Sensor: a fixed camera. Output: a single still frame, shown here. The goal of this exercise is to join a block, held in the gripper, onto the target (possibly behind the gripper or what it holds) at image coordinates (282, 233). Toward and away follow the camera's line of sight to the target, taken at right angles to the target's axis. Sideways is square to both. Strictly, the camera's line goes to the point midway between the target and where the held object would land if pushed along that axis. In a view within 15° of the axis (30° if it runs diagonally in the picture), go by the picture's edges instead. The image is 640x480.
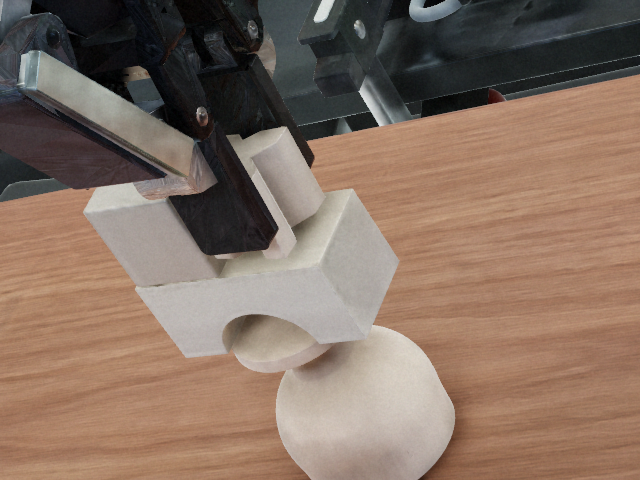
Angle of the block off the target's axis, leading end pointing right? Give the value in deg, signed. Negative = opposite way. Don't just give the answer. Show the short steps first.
Leading end at (270, 228)
10 mm back along its center line: (254, 200)
If it were straight, that would be at (252, 201)
The difference has a component of 2.2 px right
At about 3.82 px/mm, that's 2.2 / 3.82 = 0.6 mm
Its back end leans asin(0.6 / 10) = 3° that way, so its leading end points left
Answer: -3
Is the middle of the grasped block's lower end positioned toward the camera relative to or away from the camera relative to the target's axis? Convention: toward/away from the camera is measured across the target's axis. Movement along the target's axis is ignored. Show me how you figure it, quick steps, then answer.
Leading end at (270, 228), target at (282, 233)
Gap along the axis ≈ 4.8 mm
Pushed straight on, it lands at (279, 240)
Its miss has a component of 4.8 px toward the camera
Scale that way ≈ 2.02 px/mm
Offset = 4.8 / 2.02 = 2.4 mm
Answer: toward
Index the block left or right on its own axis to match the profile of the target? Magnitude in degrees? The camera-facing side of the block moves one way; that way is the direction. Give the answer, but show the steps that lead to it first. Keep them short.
Across its leading end, its midline runs from (250, 259) to (291, 197)
Matched to the target, that would run from (254, 259) to (286, 198)
So it's rolled about 6° left
Answer: right, 6°
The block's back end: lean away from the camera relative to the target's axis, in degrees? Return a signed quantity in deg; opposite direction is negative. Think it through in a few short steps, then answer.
Leading end at (270, 228)
10 mm back along its center line: (254, 200)
If it were straight, that would be at (252, 201)
The difference has a component of 0.0 px away from the camera
At about 1.99 px/mm, that's 0.0 / 1.99 = 0.0 mm
Its back end leans asin(0.0 / 10) = 0° that way
Answer: 0
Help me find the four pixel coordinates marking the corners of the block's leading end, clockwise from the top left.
(255, 198), (327, 197), (286, 259), (214, 259)
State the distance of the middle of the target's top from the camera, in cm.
60.9 cm
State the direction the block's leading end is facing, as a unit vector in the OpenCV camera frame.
[0.41, 0.73, 0.54]
